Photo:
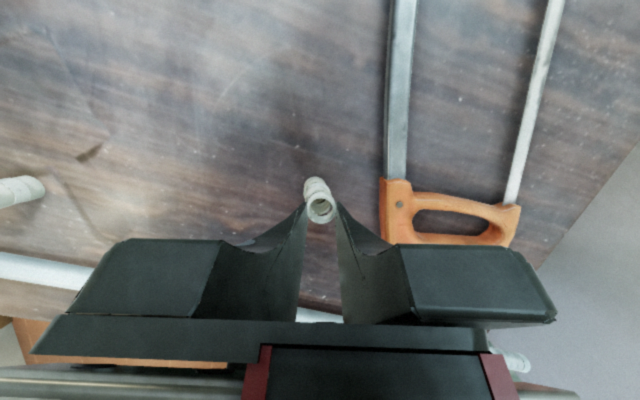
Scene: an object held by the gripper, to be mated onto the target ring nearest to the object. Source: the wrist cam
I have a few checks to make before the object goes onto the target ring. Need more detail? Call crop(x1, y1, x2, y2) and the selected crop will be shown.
crop(270, 170, 370, 270)
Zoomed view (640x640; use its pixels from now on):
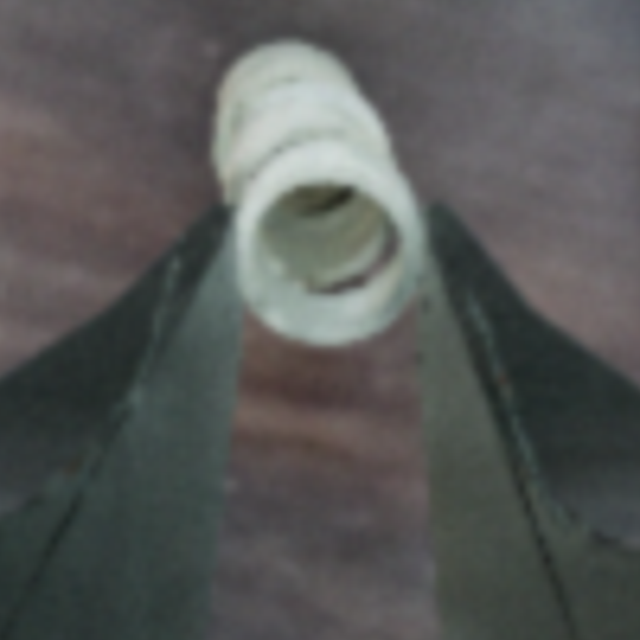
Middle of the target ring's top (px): [312, 207]
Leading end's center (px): [328, 226]
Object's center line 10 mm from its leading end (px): [326, 255]
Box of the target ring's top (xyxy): [226, 125, 398, 286]
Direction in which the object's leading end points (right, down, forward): [0.04, -0.30, 0.95]
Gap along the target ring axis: 5.0 mm
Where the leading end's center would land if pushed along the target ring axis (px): [326, 210]
